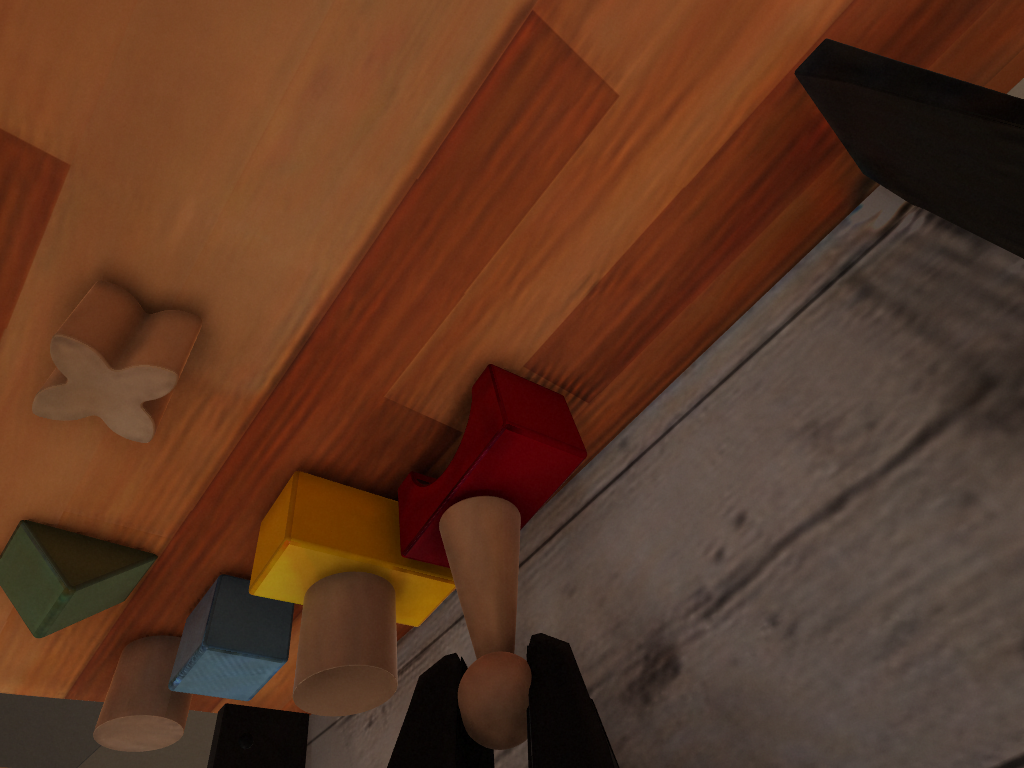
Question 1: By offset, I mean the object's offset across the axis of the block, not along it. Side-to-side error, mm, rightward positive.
-4 mm
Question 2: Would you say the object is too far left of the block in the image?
Yes
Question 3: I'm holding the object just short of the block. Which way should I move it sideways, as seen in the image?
Right.
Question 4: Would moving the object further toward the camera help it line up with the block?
Yes
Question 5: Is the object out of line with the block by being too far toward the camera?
No
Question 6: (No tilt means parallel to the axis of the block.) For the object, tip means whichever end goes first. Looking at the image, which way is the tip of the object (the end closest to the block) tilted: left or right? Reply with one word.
right
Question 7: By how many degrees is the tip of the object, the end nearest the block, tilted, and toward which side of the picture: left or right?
3° to the right
